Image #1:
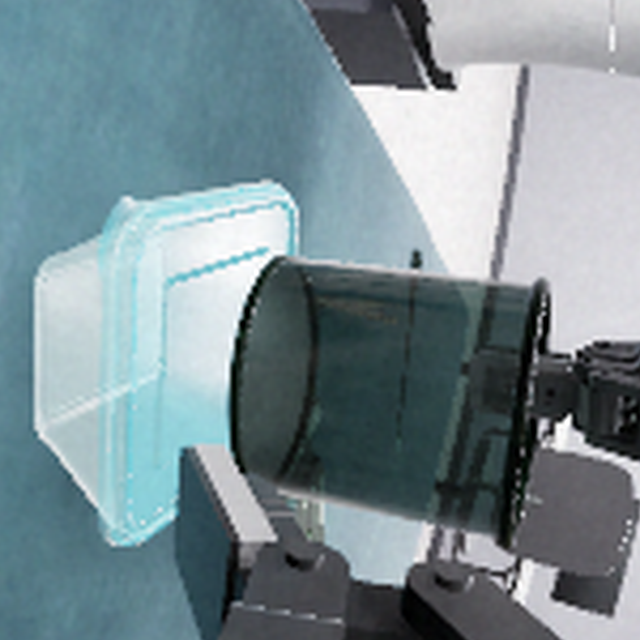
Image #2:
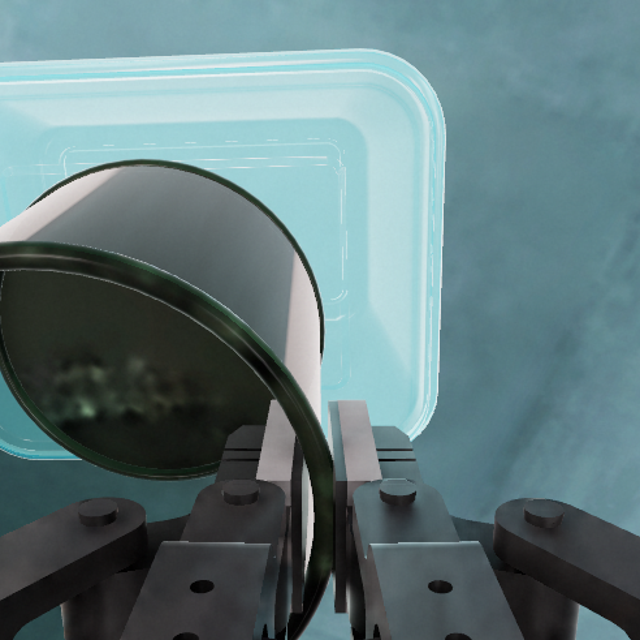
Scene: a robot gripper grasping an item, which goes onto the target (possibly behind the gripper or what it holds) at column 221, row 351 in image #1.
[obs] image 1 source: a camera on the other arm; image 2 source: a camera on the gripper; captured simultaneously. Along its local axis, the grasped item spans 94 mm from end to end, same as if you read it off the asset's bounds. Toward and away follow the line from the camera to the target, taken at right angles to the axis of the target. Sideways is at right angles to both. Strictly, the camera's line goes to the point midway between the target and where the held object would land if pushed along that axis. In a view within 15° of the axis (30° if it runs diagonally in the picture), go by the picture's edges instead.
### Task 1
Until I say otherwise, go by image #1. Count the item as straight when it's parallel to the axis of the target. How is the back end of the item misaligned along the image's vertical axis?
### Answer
Tilted up

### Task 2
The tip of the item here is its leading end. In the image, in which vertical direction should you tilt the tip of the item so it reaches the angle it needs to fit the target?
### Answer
Up

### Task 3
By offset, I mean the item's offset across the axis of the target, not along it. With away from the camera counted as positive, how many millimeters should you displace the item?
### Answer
1.0 mm

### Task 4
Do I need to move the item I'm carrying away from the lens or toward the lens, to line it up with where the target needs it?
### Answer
I need to move it away from the lens.

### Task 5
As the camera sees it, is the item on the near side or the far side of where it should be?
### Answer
the near side

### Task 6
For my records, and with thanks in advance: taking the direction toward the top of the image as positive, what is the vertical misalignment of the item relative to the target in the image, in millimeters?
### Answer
-4.4 mm
